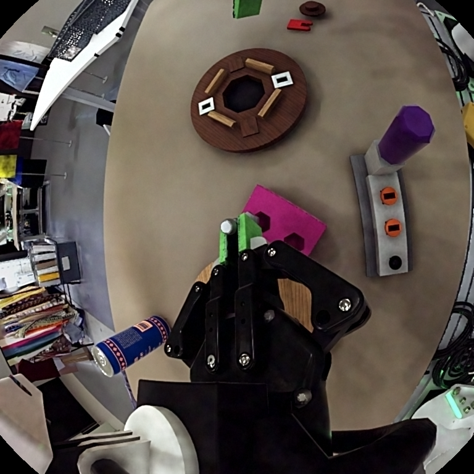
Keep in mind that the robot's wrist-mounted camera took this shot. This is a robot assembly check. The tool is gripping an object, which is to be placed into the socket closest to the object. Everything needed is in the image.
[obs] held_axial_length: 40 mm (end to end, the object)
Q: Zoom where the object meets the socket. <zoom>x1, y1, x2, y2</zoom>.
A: <zoom>190, 190, 290, 290</zoom>
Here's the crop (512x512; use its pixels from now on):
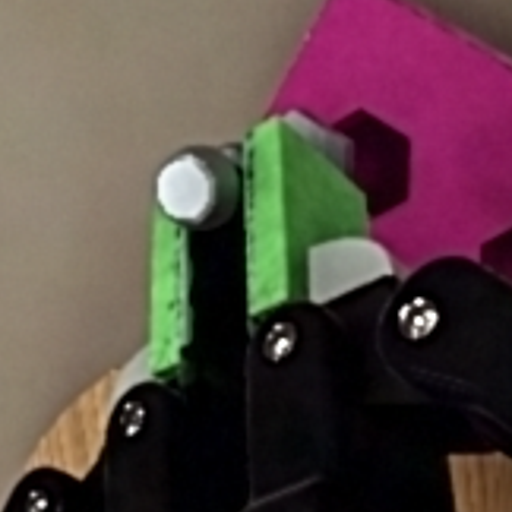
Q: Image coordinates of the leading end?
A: [305, 173]
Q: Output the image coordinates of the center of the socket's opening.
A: [359, 167]
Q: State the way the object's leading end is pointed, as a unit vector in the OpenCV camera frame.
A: [0.46, -0.11, 0.88]
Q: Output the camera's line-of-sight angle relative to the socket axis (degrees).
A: 18.0
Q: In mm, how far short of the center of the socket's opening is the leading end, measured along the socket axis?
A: 29.7 mm
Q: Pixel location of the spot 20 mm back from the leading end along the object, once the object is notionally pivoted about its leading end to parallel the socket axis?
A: [258, 179]
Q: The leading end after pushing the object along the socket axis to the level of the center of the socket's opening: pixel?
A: [359, 166]
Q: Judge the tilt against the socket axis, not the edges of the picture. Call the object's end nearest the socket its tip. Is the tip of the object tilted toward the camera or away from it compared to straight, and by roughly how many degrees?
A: Toward the camera, 3.6°
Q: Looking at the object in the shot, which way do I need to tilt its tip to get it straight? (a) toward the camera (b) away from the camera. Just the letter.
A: b
